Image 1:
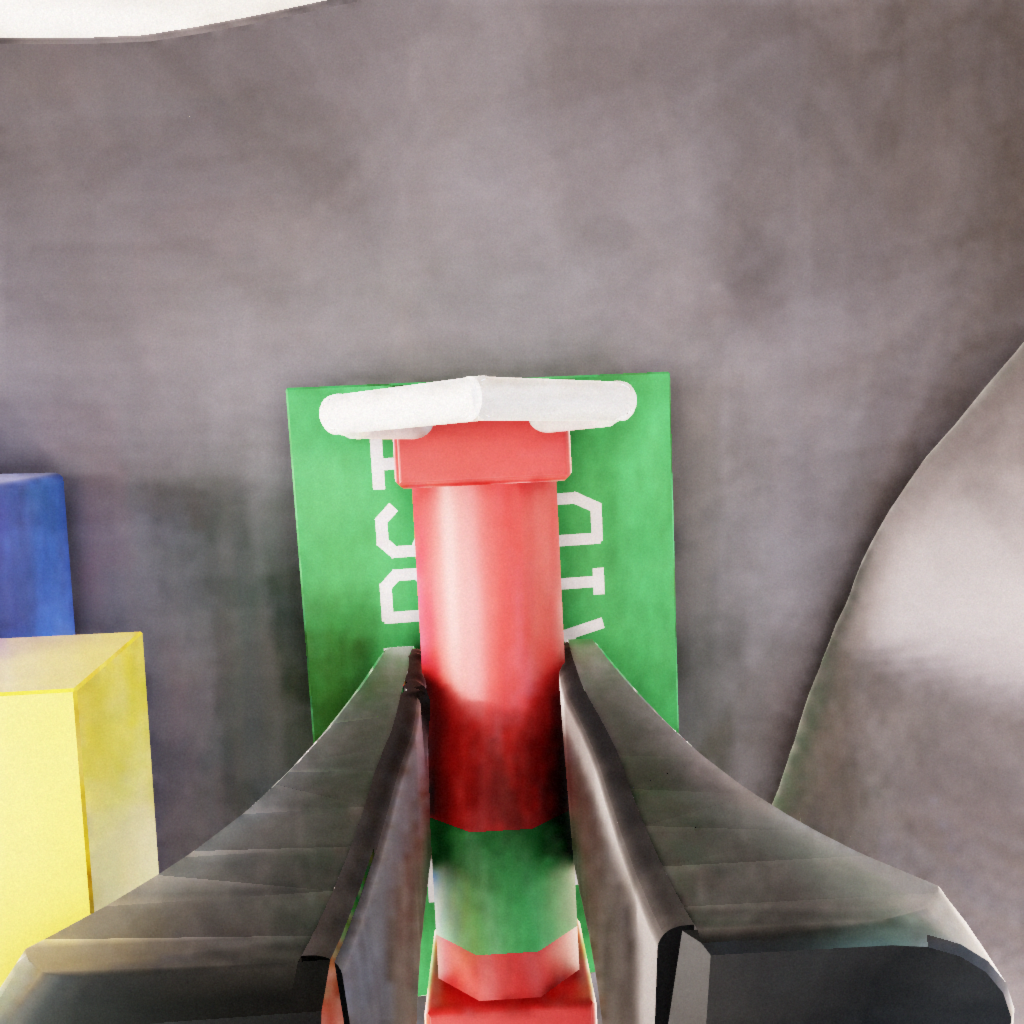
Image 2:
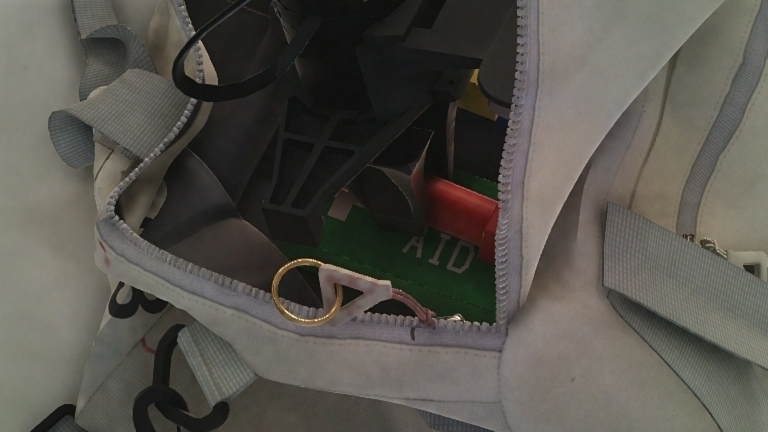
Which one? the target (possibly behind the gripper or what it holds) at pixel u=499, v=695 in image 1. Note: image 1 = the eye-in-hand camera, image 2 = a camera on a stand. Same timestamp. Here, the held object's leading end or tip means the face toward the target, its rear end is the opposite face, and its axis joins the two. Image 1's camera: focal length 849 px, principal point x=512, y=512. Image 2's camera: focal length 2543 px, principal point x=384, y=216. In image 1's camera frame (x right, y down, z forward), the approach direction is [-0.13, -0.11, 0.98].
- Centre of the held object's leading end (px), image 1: x=496, y=702
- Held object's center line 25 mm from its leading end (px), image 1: x=497, y=756
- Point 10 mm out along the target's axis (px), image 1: x=507, y=718
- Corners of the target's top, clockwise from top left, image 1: x=282, y=385, x=672, y=368, x=687, y=963, x=331, y=1011
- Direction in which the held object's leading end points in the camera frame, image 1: [-0.03, -0.04, 1.00]
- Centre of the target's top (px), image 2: x=411, y=216
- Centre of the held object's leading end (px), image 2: x=413, y=209
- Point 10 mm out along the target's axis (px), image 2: x=411, y=204
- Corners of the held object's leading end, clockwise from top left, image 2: x=326, y=149, x=522, y=230, x=503, y=269, x=305, y=187
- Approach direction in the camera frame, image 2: [0.01, 0.50, 0.87]
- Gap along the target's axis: 0.0049 m
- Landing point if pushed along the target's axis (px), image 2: x=413, y=214
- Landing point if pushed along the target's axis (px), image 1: x=492, y=691
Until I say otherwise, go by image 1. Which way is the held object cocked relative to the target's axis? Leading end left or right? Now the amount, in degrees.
4.5° right
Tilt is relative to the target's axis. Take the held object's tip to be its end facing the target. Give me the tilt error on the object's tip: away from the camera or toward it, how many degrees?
Away from the camera, 6.0°
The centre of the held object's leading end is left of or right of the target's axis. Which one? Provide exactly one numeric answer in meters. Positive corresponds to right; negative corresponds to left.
-0.0009
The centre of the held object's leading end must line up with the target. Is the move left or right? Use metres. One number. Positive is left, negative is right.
-0.0009
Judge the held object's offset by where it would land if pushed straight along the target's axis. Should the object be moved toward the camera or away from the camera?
away from the camera
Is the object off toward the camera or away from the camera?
toward the camera
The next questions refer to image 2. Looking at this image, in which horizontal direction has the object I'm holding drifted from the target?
To the right.
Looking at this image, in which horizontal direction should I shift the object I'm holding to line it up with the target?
To the left.
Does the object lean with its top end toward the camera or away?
away
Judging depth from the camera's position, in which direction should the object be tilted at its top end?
Toward the camera's position
